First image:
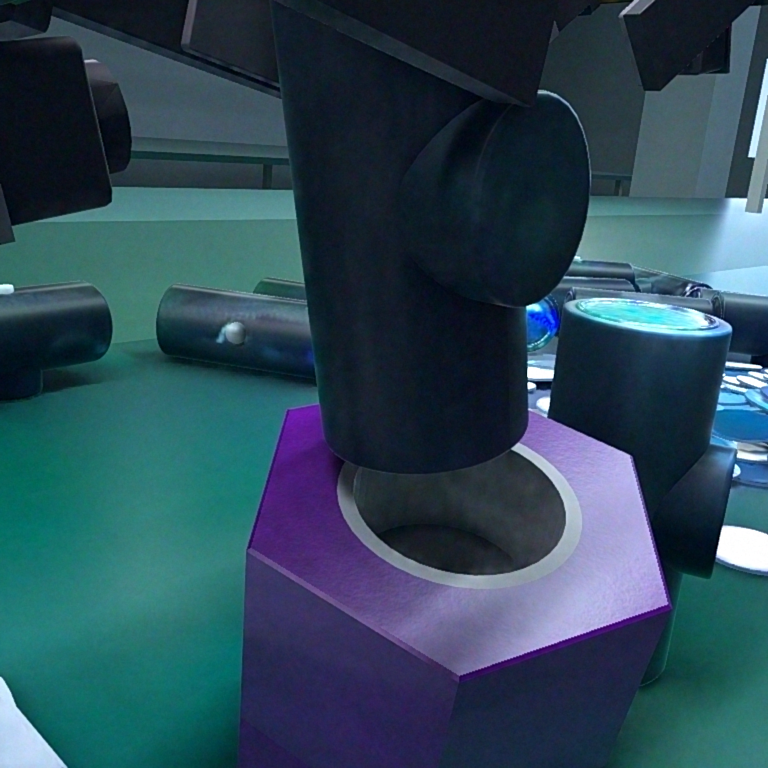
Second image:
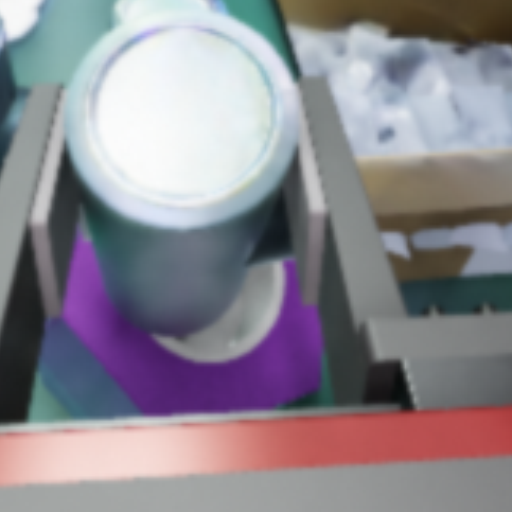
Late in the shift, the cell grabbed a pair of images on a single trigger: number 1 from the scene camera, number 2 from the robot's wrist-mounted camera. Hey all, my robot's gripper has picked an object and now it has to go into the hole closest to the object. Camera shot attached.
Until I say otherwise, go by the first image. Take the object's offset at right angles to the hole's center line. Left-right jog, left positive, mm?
-10.7 mm
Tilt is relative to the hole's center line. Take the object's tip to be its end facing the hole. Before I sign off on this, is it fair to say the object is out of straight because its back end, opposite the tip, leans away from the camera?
Yes
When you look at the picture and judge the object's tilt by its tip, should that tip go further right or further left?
The tip should go further left.
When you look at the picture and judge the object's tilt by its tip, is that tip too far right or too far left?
The tip is too far right.
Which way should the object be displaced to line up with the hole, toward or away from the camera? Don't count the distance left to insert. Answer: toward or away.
toward
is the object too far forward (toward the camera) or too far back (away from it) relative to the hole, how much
too far back, 9.5 mm
